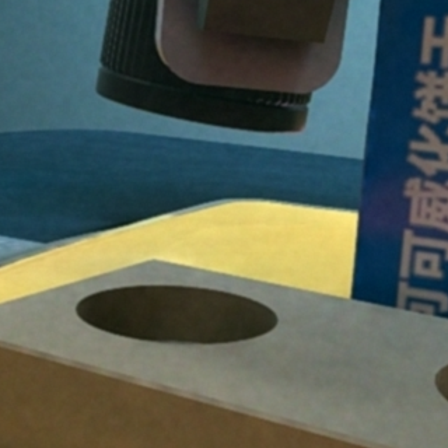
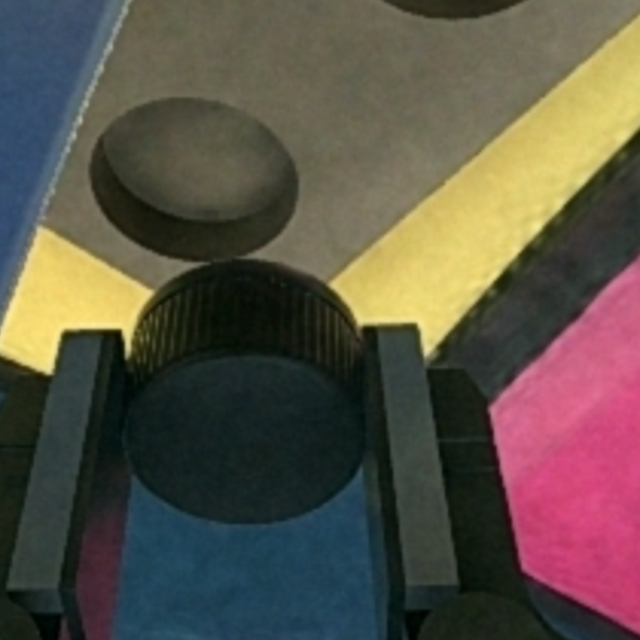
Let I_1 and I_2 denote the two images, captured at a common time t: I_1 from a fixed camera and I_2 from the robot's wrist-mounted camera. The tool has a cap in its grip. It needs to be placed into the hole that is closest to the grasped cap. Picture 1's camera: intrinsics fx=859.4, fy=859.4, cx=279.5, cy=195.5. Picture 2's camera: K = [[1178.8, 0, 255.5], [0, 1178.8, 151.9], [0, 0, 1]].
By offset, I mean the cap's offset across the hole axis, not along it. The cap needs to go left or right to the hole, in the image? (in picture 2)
Left
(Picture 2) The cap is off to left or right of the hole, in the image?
Right
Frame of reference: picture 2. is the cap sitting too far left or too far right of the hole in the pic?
too far right
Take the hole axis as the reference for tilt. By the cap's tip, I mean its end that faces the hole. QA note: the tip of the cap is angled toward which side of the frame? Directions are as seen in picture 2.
Left
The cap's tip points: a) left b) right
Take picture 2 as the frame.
a
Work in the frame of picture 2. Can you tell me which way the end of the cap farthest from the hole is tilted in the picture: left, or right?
Right
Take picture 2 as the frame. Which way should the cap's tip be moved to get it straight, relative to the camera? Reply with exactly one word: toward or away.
toward
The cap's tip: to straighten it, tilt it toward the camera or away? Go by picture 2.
Toward, by 6°.
